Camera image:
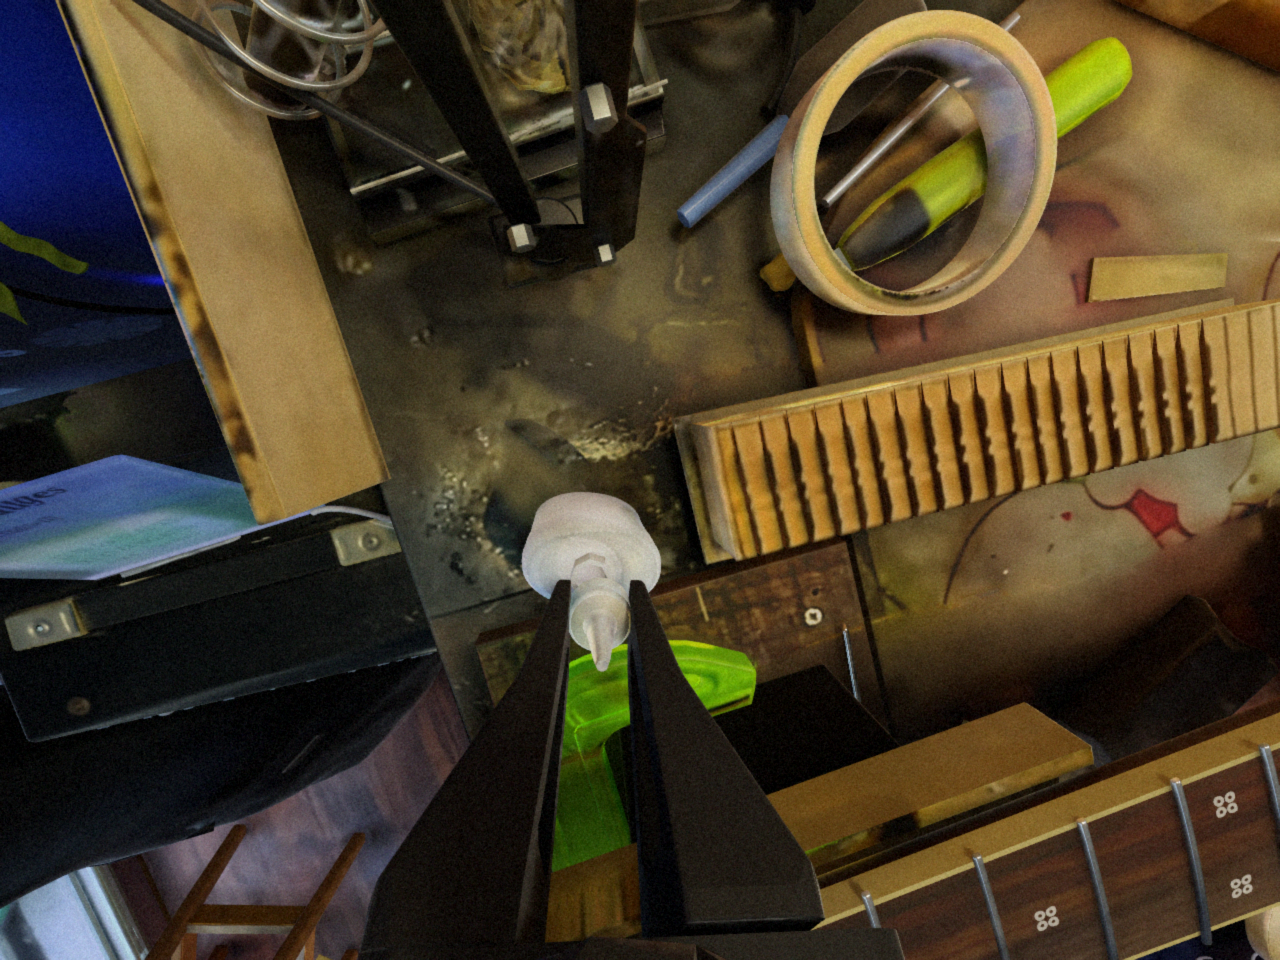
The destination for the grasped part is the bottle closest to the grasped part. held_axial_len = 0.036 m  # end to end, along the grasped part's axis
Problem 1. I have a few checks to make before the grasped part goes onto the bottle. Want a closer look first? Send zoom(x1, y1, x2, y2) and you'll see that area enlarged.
zoom(510, 520, 670, 680)
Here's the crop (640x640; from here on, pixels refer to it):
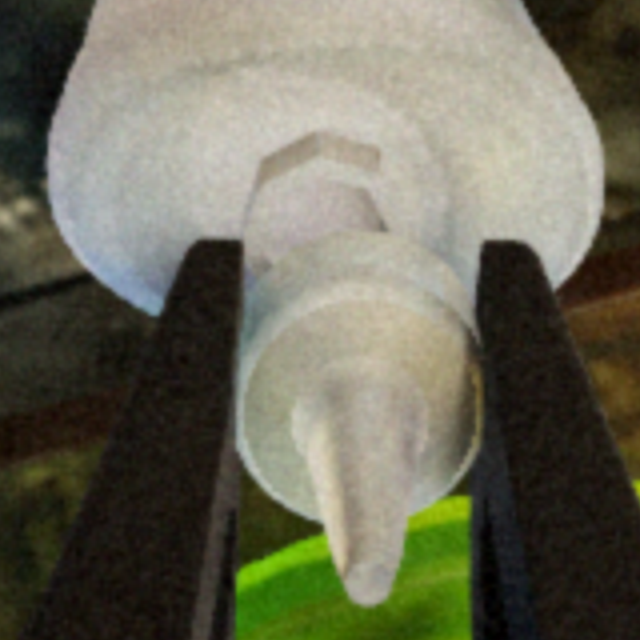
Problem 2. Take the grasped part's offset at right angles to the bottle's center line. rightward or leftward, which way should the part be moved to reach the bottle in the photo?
leftward
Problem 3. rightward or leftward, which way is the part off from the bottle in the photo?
rightward
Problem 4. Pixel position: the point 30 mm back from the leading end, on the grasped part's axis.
(366, 539)
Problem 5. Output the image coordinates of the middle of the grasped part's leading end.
(357, 349)
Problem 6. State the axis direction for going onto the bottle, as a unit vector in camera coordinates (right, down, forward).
[-0.10, -0.13, 0.99]
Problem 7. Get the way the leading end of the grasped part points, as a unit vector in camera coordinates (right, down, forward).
[-0.09, -0.12, 0.99]
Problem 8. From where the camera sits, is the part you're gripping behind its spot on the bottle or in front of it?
Behind
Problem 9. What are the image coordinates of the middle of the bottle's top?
(326, 239)
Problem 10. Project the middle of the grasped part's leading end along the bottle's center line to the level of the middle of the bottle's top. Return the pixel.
(351, 277)
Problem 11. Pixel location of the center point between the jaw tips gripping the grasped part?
(360, 290)
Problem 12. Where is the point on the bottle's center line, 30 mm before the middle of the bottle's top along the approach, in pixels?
(333, 391)
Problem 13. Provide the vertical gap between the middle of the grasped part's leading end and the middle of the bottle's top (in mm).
15.1 mm
